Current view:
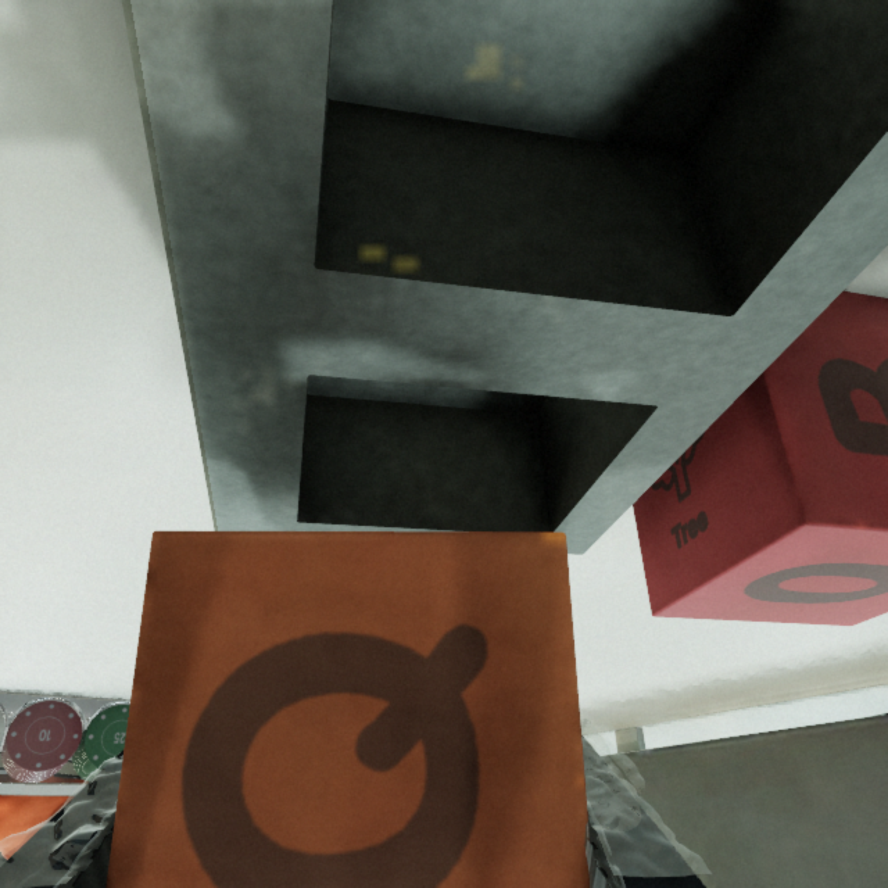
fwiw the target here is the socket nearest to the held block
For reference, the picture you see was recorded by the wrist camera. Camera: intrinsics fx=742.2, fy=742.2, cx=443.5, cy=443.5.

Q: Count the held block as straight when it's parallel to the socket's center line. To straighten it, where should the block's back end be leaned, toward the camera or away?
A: It should be leaned toward the camera.
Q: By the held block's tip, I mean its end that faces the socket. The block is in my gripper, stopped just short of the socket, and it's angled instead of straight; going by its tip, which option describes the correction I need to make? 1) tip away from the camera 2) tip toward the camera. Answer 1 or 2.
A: 1
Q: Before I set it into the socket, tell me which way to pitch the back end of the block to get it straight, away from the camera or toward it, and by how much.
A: Toward the camera by 8°
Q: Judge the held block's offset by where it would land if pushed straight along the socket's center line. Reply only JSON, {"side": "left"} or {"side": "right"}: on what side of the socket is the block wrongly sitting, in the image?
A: {"side": "left"}
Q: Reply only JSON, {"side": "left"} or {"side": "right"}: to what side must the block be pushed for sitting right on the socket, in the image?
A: {"side": "right"}
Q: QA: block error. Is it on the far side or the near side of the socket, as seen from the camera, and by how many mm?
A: Near side, 5.6 mm
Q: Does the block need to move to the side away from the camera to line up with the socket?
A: Yes
